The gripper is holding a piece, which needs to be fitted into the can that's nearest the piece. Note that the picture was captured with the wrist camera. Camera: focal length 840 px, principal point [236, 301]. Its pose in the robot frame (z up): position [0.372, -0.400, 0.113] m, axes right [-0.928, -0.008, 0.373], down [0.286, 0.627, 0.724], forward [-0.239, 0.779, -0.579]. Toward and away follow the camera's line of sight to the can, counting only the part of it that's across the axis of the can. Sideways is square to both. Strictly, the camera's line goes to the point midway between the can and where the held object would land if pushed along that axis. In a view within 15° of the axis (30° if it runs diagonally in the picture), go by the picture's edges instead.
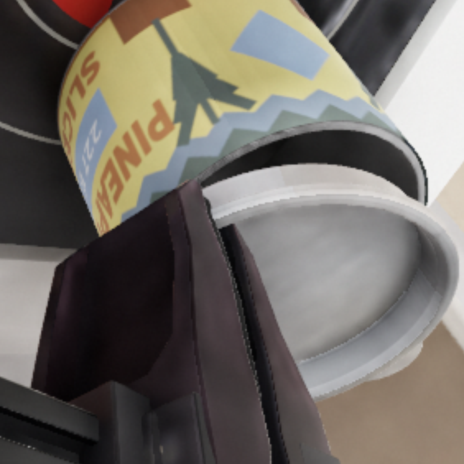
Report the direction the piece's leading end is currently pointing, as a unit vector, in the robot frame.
[-0.17, -0.04, -0.98]
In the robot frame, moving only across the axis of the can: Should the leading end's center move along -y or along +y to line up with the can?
+y
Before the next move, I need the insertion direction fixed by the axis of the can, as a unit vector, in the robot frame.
[0.00, 0.00, -1.00]
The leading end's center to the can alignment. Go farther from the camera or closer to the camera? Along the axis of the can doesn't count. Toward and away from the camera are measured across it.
farther
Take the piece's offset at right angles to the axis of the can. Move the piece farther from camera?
Yes
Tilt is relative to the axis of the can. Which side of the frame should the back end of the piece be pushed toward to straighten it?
Right
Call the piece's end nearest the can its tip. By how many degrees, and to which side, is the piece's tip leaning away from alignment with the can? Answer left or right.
10 degrees, right
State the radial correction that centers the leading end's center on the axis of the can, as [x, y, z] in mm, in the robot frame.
[-7.0, 4.9, 0.0]
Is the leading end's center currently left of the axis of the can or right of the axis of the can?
left
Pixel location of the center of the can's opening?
[283, 254]
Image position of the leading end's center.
[269, 280]
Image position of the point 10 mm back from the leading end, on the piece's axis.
[282, 324]
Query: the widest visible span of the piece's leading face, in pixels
322
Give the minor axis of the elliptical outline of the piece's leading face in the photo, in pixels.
192
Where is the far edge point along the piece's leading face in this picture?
[311, 351]
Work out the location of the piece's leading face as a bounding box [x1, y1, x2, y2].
[109, 163, 423, 369]
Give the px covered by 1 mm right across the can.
5.2
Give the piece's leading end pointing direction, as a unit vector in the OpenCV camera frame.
[-0.21, -0.79, 0.58]
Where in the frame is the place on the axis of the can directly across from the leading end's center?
[302, 286]
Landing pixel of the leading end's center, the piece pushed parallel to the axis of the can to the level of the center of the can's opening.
[250, 247]
